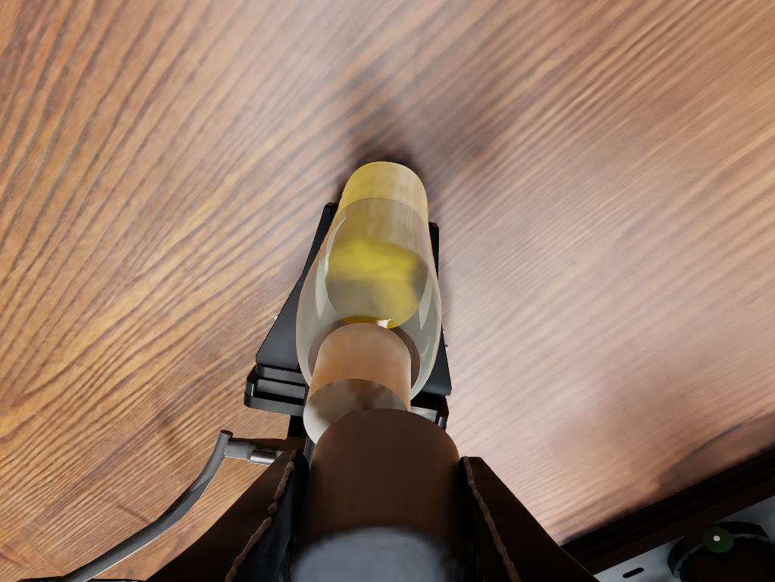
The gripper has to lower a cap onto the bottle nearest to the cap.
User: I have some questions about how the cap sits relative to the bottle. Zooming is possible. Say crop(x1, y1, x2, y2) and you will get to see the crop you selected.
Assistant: crop(270, 302, 550, 582)
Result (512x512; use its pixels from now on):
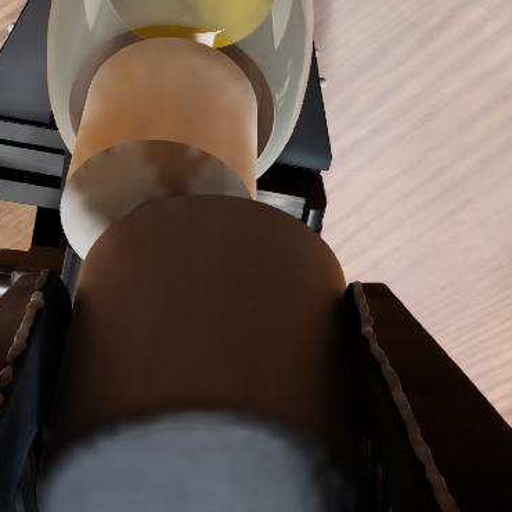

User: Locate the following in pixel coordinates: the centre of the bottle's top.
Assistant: [157, 223]

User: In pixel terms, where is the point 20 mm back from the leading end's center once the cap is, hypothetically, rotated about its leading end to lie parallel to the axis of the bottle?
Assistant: [204, 459]

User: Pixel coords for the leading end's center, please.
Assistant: [212, 299]

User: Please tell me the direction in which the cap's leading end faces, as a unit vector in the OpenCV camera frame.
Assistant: [0.03, -0.45, 0.89]

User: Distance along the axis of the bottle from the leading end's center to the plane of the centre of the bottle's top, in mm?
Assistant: 12.1 mm

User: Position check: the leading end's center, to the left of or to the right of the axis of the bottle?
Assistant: Right

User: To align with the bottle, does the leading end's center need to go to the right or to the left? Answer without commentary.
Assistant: Left

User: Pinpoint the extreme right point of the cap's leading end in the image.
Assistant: [345, 310]

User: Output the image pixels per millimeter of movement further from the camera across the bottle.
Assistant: 5.7
